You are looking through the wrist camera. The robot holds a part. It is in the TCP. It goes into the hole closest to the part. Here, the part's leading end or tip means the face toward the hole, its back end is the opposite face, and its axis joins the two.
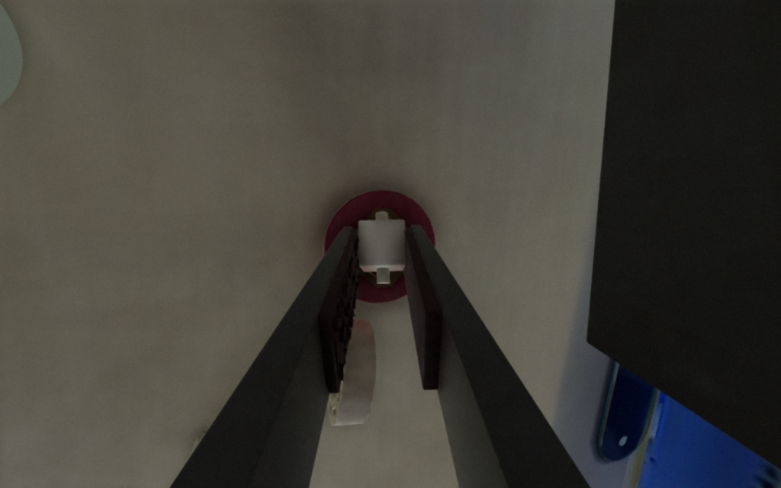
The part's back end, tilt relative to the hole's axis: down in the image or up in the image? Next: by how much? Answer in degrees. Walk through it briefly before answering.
Leading end at (382, 251)
10 mm back along its center line: (382, 246)
If it were straight, that would be at (389, 256)
The difference has a component of 10.2 px up in the image
At about 2.54 px/mm, that's 10.2 / 2.54 = 4.0 mm
Its back end leans asin(4.0 / 10) = 24° that way, so its leading end points down in the image
=> 24 deg up

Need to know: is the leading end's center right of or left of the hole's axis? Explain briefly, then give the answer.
Leading end at (382, 251), hole at (383, 248)
Gap along the axis ≈ 6.9 mm
Pushed straight in, it lands at (378, 248)
Its miss has a component of 4.7 px left
Scale that way ≈ 2.14 px/mm
Offset = 4.7 / 2.14 = 2.2 mm
=> left

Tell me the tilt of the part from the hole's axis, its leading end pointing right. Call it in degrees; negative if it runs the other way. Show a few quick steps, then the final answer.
Leading end at (382, 251)
10 mm back along its center line: (382, 246)
If it were straight, that would be at (389, 256)
The difference has a component of 6.2 px left
At about 2.5 px/mm, that's 6.2 / 2.5 = 2.5 mm
Its back end leans asin(2.5 / 10) = 14° that way, so its leading end points right
=> 14
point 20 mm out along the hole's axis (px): (397, 258)
